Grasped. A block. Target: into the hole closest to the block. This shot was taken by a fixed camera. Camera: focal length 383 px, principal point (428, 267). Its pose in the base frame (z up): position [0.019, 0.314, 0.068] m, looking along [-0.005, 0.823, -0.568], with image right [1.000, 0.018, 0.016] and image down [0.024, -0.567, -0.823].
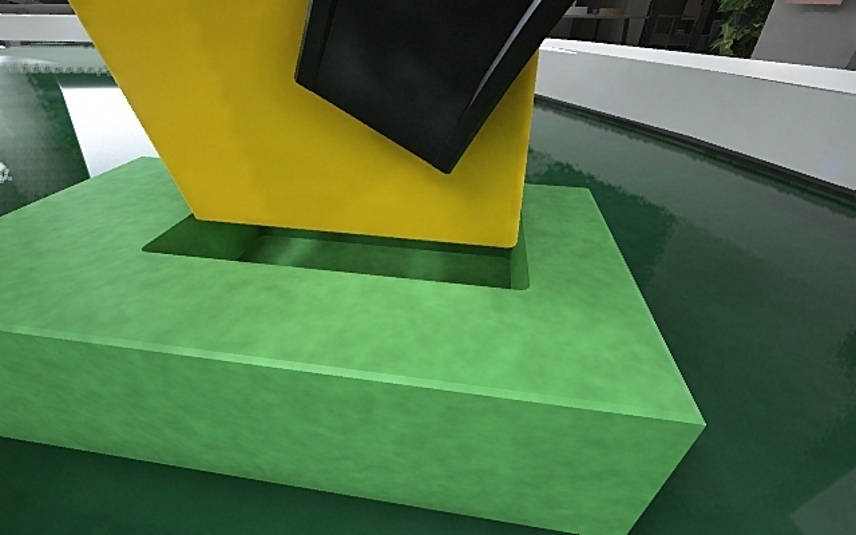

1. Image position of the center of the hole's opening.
(354, 220)
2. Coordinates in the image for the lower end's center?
(367, 188)
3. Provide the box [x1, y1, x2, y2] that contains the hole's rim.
[136, 176, 530, 291]
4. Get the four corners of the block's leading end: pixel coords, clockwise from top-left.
(192, 220), (272, 148), (524, 159), (516, 249)
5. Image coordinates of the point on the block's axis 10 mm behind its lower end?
(358, 143)
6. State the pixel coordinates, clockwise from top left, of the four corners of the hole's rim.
(136, 251), (246, 176), (519, 196), (530, 291)
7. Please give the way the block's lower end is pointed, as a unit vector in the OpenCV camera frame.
[0.07, 0.73, 0.68]
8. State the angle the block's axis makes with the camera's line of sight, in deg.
60°
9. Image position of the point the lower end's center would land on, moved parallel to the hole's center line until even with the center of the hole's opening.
(369, 206)
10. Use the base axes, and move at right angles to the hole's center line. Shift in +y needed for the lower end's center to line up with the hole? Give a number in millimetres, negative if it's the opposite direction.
-6.3
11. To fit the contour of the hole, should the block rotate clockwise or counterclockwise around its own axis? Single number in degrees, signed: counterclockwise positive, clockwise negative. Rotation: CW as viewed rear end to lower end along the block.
5
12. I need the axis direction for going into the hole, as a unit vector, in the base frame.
[0.00, 0.00, -1.00]
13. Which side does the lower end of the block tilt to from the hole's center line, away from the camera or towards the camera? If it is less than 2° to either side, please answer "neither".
Away
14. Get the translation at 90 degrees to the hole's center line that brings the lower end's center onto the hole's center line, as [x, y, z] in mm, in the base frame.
[-2.1, -6.3, 0.0]
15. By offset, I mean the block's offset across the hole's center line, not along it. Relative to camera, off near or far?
Far
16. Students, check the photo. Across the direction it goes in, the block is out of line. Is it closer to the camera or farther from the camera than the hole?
Farther
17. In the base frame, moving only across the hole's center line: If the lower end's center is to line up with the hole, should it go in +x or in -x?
-x
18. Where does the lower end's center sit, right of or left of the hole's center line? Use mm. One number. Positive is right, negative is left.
3.2
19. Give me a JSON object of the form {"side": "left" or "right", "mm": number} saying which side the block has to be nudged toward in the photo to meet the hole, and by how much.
{"side": "left", "mm": 3.2}
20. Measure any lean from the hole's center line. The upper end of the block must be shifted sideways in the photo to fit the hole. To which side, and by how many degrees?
Right, 6°
